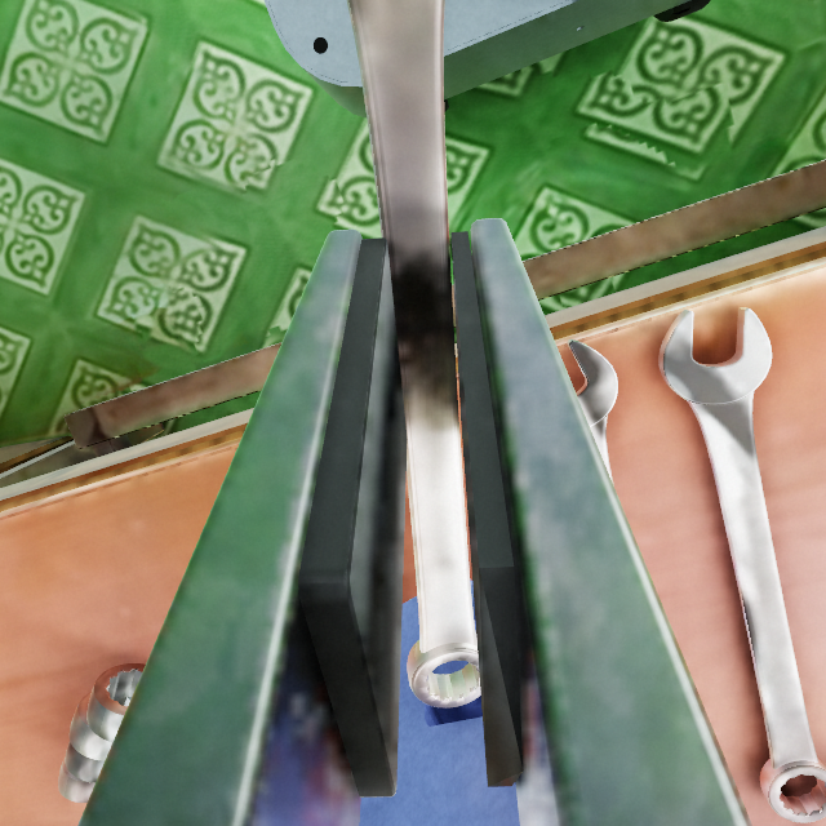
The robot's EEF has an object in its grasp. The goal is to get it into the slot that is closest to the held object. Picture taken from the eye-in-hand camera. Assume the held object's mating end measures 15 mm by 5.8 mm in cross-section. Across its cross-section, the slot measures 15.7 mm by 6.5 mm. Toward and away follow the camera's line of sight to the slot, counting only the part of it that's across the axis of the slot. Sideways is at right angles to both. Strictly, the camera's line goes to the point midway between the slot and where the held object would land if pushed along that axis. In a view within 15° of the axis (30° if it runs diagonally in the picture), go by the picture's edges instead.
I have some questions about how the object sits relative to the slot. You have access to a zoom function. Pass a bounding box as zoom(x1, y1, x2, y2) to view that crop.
zoom(190, 366, 650, 826)
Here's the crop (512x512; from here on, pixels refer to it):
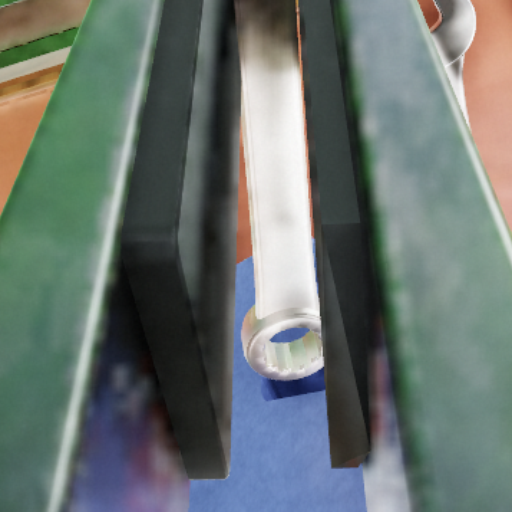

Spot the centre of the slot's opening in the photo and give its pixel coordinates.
(304, 376)

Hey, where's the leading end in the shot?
(292, 367)

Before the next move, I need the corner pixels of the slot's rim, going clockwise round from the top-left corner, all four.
(260, 367), (346, 350), (350, 385), (261, 402)

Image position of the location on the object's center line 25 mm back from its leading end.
(282, 252)

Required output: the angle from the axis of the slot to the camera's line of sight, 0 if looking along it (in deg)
33.5

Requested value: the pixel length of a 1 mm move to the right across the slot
5.8

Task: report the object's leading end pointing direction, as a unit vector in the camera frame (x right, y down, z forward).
[0.09, 0.88, 0.47]

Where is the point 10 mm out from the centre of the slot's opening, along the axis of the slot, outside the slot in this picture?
(288, 343)

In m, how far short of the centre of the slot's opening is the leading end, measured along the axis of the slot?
0.0093 m

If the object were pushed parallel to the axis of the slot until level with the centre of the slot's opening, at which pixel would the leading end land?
(307, 397)

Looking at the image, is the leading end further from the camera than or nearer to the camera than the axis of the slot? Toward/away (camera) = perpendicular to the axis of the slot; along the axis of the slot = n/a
Nearer

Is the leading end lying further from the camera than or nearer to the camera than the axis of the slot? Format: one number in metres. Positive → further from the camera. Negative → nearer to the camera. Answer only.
-0.0039

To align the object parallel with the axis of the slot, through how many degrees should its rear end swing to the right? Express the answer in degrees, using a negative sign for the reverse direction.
-14.2

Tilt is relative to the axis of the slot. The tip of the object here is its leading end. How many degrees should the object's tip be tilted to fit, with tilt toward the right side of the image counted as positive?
14.2°

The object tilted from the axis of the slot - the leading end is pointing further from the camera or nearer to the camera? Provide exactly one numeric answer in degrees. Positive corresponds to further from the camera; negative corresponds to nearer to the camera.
-1.9

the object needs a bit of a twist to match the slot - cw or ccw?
cw

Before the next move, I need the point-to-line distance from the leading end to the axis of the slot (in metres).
0.0040
